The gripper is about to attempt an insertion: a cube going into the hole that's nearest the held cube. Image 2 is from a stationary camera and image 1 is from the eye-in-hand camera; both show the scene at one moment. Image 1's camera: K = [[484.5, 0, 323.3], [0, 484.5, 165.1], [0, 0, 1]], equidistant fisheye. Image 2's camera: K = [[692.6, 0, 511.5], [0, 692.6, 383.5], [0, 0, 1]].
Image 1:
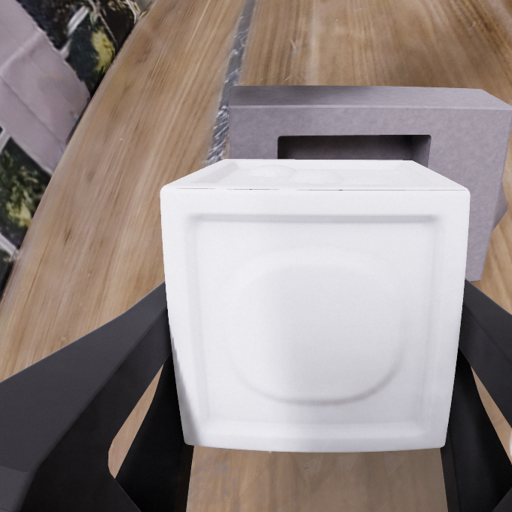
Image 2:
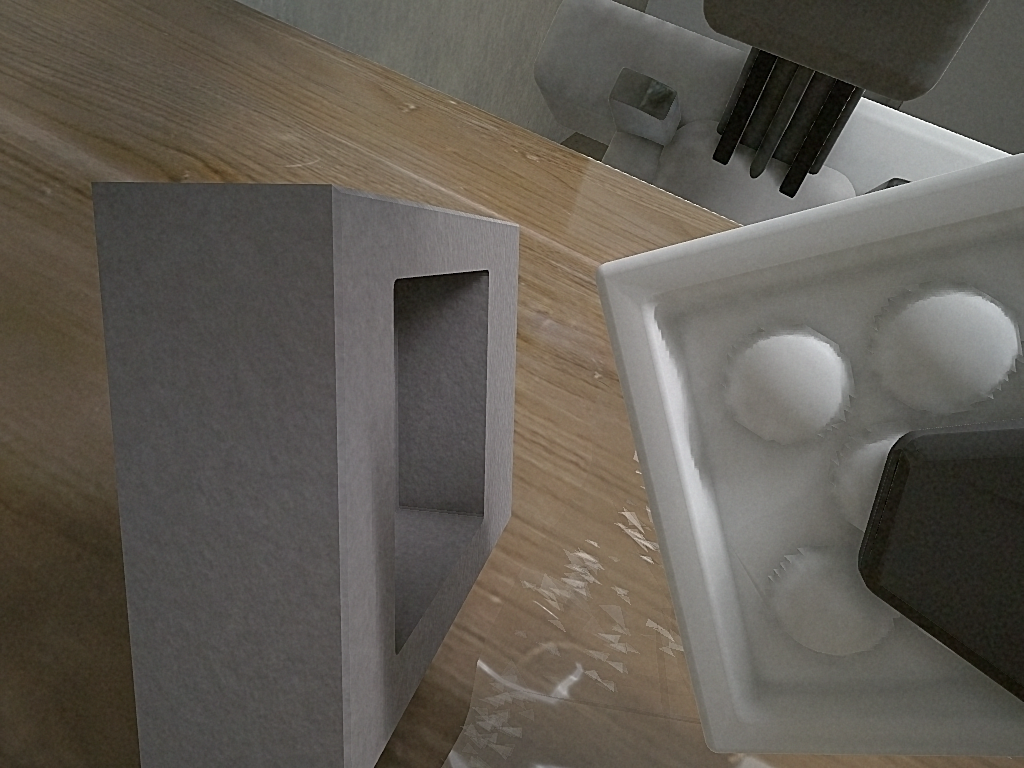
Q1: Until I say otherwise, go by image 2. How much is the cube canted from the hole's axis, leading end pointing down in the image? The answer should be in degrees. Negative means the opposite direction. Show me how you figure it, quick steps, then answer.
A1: Leading end at (680, 449)
30 mm back along its center line: (928, 411)
If it were straight, that would be at (918, 468)
The difference has a component of 55.6 px up in the image
At about 8.01 px/mm, that's 55.6 / 8.01 = 6.9 mm
Its tail end leans asin(6.9 / 30) = 13° that way, so its leading end points down in the image
Final answer: 13
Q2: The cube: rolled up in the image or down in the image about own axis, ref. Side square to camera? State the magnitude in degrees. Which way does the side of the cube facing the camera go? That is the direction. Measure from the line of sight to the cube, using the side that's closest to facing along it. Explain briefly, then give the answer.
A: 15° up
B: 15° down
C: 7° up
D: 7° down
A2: Across its leading end, its midline runs from (636, 258) to (721, 628)
Square to the camera, that would run from (646, 262) to (716, 649)
So it's rolled about 15° down in the image
Final answer: B
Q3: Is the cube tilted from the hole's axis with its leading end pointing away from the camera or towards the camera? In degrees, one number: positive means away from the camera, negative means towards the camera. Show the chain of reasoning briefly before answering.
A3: If it were straight, the cube would be seen about 93° from end-on
It's seen about 80° from end-on
Its tail end leans 93 - 80 = 13° towards the camera, so its leading end points away from the camera
Final answer: 13
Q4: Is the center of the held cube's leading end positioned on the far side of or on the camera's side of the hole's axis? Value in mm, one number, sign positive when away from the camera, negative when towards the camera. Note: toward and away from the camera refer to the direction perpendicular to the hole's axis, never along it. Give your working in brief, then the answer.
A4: Image 2: leading end at (680, 449), hole at (450, 430)
Image 1: leading end at (317, 254), hole at (352, 206)
Let g be the gap along the axis, d the offset away from image 2's camera, and s the offset downward in image 2
s ≈ 0.0 mm
In image 2 it looks 31.5 mm out along the axis: 0.96 g + 0.27 d = 31.5
In image 1 it looks -14.3 mm across the axis (right is positive): 0.77 d - 0.64 s = -14.3
Solving: g = 38.0 mm, d = -18.6 mm
Final answer: -18.6
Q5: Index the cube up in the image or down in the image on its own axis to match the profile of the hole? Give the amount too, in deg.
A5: 1° up
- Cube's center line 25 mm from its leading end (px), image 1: (316, 284)
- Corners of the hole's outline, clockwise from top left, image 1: (277, 135), (431, 134), (414, 264), (278, 272)
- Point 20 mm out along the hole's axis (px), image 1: (364, 234)
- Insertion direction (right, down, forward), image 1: [-0.14, -0.38, 0.91]
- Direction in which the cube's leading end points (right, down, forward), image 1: [0.00, -0.10, 0.99]
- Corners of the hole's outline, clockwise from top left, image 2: (393, 279), (489, 269), (483, 520), (395, 658)
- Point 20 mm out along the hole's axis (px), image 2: (564, 439)
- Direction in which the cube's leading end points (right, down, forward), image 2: [-0.91, 0.19, 0.38]
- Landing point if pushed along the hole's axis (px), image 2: (416, 428)
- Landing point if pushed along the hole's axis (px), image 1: (302, 195)
